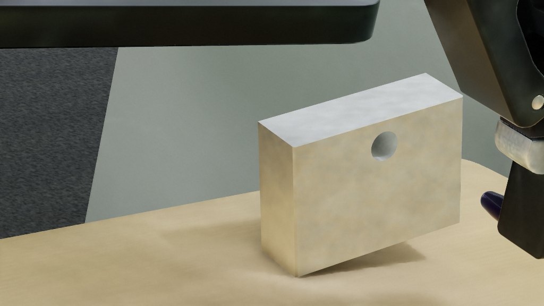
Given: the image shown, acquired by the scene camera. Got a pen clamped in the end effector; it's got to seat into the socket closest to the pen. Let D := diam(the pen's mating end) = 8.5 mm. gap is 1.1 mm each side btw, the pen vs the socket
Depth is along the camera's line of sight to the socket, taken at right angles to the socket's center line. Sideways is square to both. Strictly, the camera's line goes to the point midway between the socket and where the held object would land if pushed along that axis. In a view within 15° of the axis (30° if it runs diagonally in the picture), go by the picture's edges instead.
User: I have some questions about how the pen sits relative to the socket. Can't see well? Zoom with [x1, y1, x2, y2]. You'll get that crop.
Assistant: [310, 40, 500, 230]
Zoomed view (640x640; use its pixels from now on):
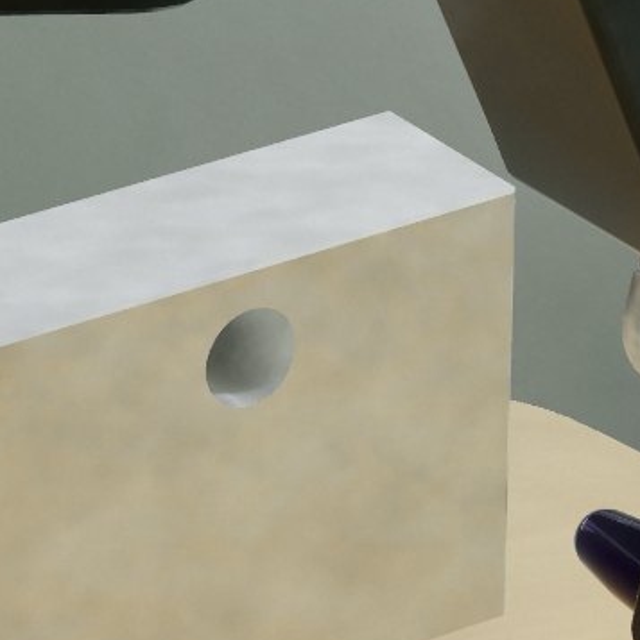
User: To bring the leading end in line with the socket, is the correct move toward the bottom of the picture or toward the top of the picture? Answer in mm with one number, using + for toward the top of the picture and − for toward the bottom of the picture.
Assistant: -4.4
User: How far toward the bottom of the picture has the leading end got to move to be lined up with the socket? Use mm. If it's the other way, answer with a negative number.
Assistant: 4.4
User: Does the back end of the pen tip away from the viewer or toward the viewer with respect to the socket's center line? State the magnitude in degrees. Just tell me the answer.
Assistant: 0.5° toward
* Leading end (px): (591, 530)
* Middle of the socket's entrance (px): (250, 357)
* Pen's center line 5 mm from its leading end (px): (624, 553)
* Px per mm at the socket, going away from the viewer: 7.5
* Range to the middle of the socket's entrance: 62.1 cm
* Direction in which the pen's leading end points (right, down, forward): [-0.51, -0.39, 0.77]
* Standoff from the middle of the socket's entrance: 53.5 mm
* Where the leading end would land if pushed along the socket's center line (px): (262, 311)
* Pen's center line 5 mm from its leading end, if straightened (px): (624, 552)
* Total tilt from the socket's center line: 0.7°
